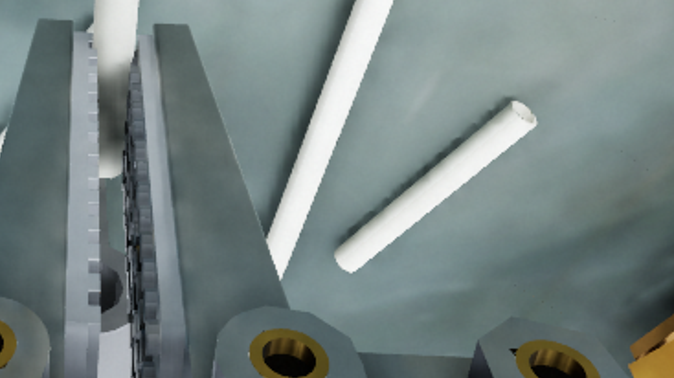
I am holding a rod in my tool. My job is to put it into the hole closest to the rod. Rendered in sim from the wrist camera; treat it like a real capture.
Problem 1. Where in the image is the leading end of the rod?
[105, 165]

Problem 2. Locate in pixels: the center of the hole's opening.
[92, 286]

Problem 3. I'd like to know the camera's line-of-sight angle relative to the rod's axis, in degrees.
47°

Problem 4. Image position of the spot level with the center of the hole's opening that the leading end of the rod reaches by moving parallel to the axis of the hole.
[93, 304]

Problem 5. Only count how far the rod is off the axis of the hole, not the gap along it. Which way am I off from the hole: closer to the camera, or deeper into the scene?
Closer to the camera.

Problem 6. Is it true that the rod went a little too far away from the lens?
No

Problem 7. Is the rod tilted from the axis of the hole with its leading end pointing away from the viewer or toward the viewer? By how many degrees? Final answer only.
toward, 5°

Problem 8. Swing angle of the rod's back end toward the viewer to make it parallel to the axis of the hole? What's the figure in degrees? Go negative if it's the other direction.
+5
